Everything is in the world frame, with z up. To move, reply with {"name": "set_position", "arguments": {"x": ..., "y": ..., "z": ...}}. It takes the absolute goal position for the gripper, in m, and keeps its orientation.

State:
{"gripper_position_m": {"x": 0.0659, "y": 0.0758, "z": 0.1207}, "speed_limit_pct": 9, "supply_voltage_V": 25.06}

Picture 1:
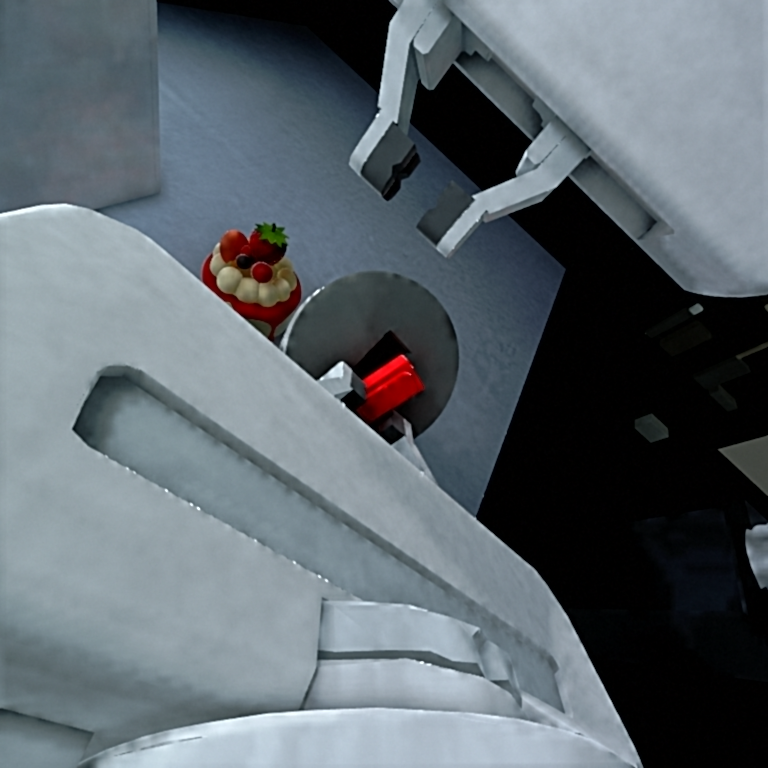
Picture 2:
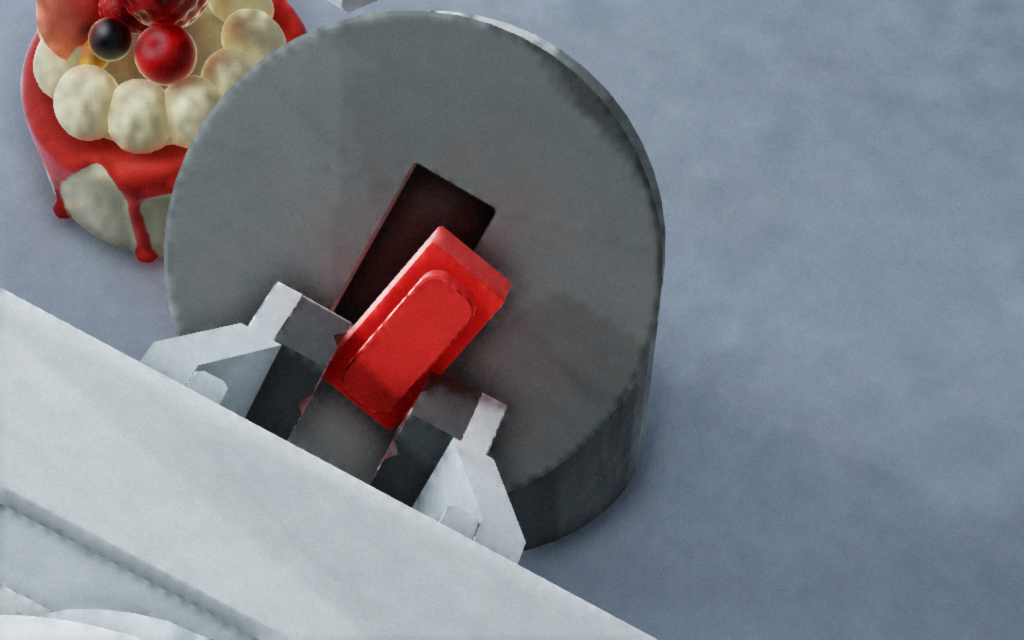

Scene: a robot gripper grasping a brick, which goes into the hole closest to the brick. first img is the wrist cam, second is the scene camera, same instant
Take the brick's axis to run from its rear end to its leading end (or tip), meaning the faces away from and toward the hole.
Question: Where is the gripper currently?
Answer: {"x": 0.0659, "y": 0.0758, "z": 0.1207}

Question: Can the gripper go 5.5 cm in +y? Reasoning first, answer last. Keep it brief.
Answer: Now at {"x": 0.0659, "y": 0.0758, "z": 0.1207}
Move by {"x": 0.0000, "y": 0.0550, "z": 0.0000}
x: 0.0659 + 0.0000 = 0.0659
y: 0.0758 + 0.0550 = 0.1308
z: 0.1207 + 0.0000 = 0.1207
Answer: {"name": "set_position", "arguments": {"x": 0.0659, "y": 0.1308, "z": 0.1207}}
